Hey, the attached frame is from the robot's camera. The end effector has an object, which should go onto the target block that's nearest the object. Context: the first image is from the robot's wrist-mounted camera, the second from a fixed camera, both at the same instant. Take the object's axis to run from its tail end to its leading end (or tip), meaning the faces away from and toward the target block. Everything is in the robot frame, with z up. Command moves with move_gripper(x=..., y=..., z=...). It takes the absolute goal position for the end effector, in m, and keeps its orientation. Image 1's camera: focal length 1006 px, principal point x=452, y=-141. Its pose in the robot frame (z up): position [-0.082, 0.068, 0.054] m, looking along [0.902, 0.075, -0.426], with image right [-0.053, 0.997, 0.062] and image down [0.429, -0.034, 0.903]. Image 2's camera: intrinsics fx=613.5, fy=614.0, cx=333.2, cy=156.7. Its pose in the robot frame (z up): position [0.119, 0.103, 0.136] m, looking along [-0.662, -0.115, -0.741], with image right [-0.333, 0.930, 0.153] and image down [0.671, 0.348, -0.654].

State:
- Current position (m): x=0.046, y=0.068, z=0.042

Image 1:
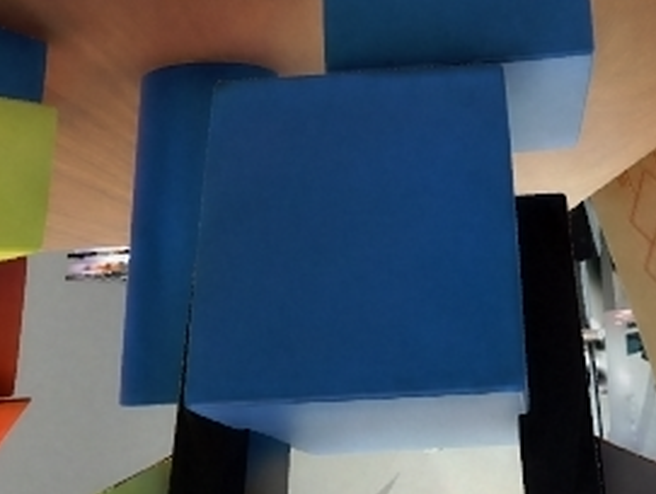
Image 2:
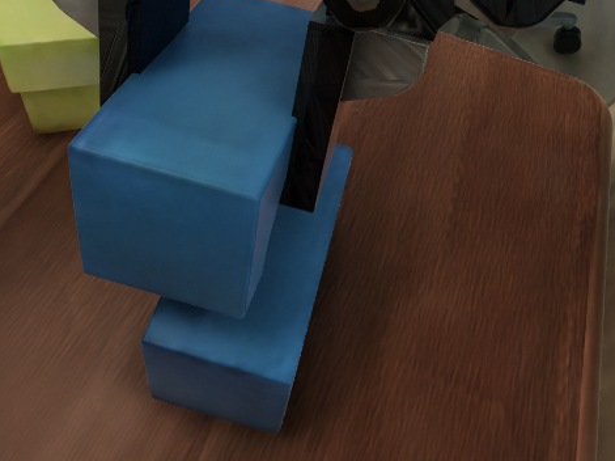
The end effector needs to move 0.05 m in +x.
move_gripper(x=0.096, y=0.068, z=0.042)
